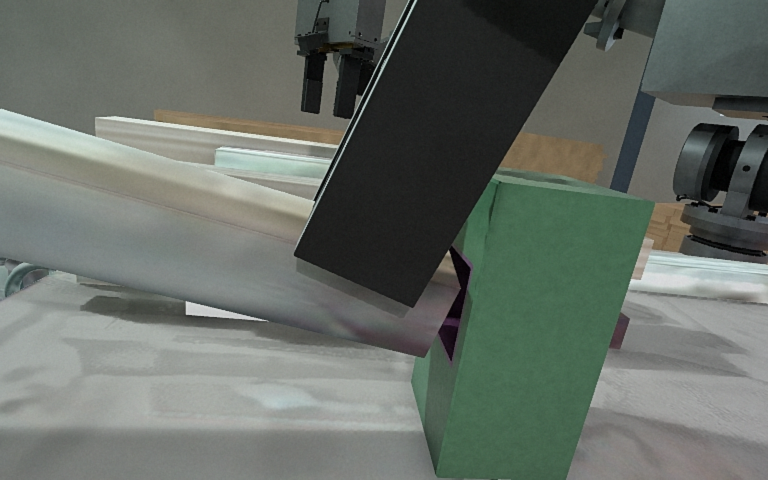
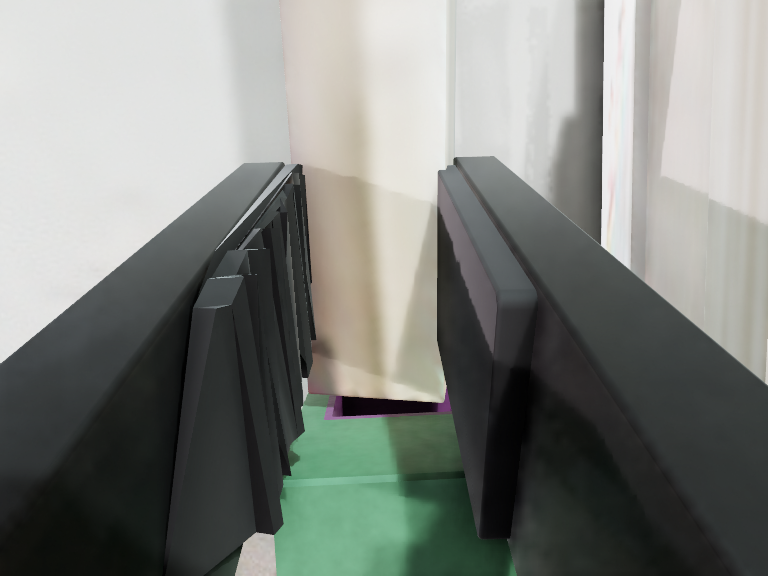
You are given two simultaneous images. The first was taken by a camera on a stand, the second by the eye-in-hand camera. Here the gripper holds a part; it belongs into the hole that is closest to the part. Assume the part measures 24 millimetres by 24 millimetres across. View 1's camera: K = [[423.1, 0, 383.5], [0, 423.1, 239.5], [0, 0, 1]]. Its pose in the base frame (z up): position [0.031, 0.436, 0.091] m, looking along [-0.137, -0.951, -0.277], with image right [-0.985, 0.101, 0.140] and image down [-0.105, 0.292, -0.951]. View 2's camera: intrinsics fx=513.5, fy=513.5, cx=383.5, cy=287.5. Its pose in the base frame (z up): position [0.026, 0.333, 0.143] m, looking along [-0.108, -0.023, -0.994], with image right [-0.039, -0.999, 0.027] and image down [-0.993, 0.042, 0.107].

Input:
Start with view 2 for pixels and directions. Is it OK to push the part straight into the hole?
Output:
Not yet. Tilt the part's rear end 10° farther from the camera, pivoting on its leading end. Roll it 13° counterclockwise, as seen from its rear end. Shift the part 3.3 mm right. Then push it straight in.
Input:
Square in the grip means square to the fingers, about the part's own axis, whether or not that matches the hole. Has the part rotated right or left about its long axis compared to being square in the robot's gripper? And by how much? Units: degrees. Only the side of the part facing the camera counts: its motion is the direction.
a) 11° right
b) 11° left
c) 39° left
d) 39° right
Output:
b
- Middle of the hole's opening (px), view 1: (448, 295)
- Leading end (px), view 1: (435, 296)
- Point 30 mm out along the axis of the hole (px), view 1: (343, 286)
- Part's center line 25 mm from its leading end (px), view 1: (349, 273)
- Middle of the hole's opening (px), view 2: (404, 389)
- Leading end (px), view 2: (386, 369)
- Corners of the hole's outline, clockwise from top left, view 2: (340, 374), (459, 368), (487, 409), (331, 417)
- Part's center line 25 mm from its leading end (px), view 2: (383, 242)
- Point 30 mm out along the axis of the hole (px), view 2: (399, 236)
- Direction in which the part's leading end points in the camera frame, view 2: [0.03, 0.96, 0.28]
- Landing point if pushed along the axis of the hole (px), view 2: (387, 391)
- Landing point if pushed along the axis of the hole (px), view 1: (451, 298)
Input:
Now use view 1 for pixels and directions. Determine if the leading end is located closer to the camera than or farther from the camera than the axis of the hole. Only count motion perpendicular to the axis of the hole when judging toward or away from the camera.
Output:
Closer
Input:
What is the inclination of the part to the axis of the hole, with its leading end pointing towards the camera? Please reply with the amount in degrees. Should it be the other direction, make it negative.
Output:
-4
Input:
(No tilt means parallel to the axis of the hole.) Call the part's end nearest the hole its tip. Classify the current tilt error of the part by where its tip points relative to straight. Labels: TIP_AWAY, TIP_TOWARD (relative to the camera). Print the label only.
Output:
TIP_AWAY
